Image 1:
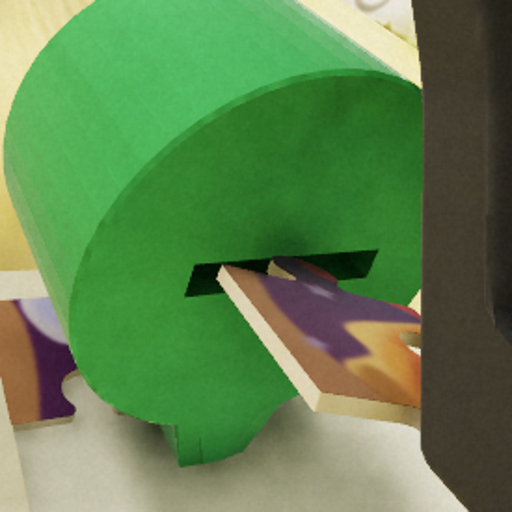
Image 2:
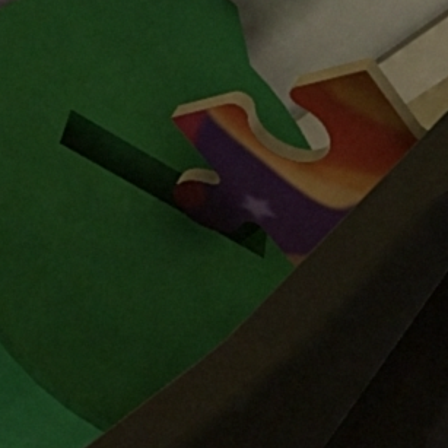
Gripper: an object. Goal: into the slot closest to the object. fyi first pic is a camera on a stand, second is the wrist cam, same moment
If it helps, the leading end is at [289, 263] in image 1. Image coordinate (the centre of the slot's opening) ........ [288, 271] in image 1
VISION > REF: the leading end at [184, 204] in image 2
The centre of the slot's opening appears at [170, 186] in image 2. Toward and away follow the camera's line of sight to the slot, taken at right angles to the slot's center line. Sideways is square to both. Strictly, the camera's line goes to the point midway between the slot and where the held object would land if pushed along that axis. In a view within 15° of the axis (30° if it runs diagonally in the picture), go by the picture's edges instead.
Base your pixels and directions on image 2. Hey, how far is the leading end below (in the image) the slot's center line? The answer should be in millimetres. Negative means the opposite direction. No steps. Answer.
3.1

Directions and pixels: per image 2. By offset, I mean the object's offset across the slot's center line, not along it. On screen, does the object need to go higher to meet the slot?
Yes

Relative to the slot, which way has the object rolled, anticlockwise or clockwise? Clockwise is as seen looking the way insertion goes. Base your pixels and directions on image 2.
Clockwise

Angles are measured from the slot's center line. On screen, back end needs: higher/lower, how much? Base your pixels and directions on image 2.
Higher, 19°

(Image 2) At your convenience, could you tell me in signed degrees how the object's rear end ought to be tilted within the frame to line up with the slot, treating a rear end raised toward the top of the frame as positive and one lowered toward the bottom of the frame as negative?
+19°

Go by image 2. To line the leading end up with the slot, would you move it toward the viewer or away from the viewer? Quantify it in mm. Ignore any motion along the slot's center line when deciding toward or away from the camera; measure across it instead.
Away, 1.4 mm

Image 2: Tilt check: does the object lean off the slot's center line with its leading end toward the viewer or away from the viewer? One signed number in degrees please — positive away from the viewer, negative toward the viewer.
7

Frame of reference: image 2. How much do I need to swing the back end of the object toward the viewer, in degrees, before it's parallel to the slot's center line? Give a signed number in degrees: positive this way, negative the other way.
-7
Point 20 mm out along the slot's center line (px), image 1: [365, 368]
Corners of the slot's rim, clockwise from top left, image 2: [70, 108], [267, 223], [264, 259], [59, 143]
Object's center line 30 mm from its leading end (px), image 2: [368, 174]
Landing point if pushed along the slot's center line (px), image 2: [178, 210]
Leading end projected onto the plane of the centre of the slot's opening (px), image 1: [284, 257]

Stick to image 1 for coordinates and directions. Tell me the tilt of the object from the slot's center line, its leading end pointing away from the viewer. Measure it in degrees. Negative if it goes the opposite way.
20

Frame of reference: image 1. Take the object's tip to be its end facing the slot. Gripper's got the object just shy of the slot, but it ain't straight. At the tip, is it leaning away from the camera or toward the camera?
Away
